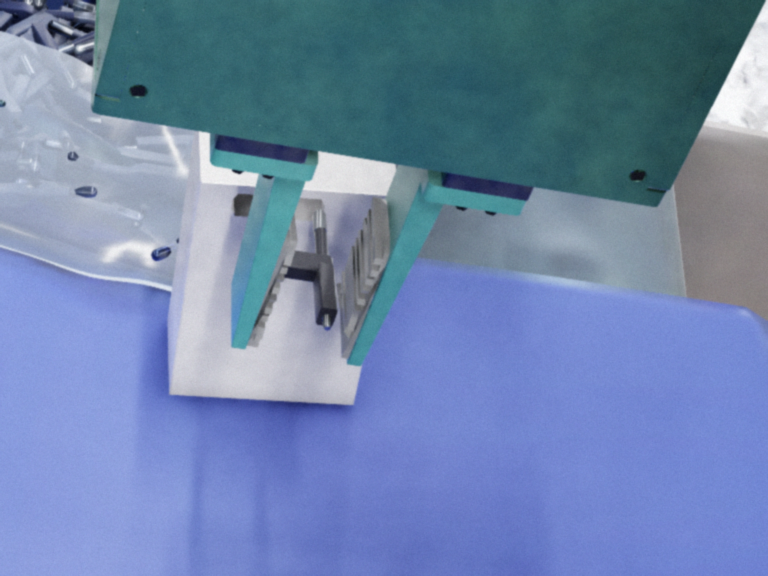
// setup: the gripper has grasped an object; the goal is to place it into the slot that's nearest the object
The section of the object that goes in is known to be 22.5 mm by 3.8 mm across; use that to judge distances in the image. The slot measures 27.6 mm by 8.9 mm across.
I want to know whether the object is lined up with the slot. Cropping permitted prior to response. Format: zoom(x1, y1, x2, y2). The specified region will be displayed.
zoom(190, 140, 400, 350)
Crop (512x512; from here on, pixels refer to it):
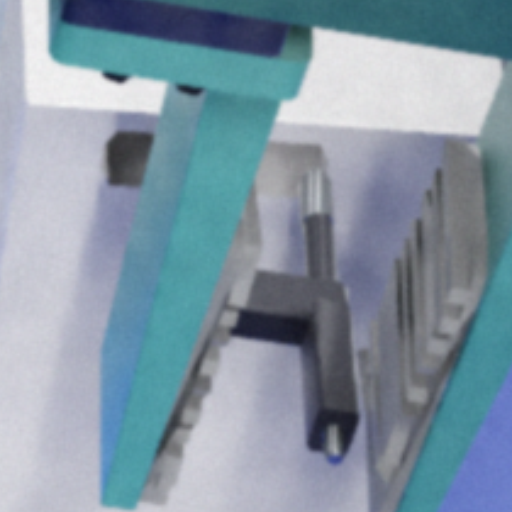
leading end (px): (239, 163)
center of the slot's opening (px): (214, 165)
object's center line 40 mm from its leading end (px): (253, 392)
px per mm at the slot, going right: 8.2
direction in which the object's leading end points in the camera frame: [-0.07, -0.69, 0.72]
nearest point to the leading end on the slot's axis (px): (215, 180)
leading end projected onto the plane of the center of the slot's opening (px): (238, 148)
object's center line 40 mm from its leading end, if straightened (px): (256, 391)
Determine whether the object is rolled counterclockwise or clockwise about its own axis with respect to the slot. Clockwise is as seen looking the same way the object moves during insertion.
clockwise
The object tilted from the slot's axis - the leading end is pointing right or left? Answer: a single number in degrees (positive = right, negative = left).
0
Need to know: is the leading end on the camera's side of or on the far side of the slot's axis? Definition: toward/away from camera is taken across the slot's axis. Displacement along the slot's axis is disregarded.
camera's side
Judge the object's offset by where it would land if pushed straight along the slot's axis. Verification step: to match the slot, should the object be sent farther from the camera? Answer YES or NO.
YES
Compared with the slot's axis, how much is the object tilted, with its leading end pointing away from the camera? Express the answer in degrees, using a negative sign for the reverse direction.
0
